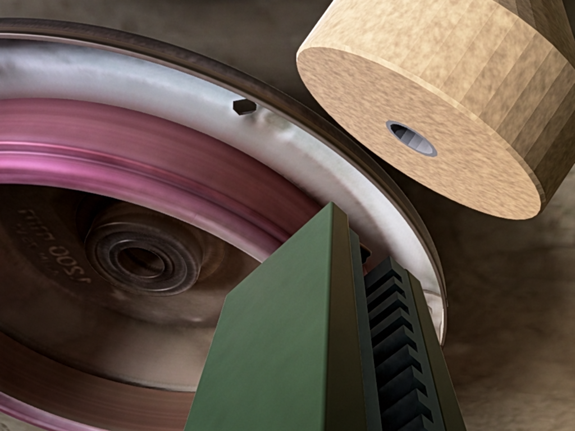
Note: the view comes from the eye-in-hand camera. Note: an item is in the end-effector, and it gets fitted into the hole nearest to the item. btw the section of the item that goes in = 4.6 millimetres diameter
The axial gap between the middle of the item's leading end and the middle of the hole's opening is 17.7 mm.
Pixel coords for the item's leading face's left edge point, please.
(348, 235)
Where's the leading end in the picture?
(360, 244)
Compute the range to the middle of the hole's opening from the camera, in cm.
10.2 cm
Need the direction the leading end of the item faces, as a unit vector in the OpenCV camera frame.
[0.59, -0.81, 0.03]
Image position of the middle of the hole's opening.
(411, 138)
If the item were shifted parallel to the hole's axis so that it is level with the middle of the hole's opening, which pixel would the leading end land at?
(423, 152)
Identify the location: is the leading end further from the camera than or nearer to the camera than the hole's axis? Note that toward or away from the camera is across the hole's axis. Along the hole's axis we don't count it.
further
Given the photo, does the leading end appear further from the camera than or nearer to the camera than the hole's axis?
further
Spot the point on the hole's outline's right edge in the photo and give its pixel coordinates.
(432, 152)
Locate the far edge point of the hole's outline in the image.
(407, 144)
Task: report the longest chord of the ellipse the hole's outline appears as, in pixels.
49
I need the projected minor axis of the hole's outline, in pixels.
14
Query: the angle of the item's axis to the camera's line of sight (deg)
86
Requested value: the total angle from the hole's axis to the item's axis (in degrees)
3
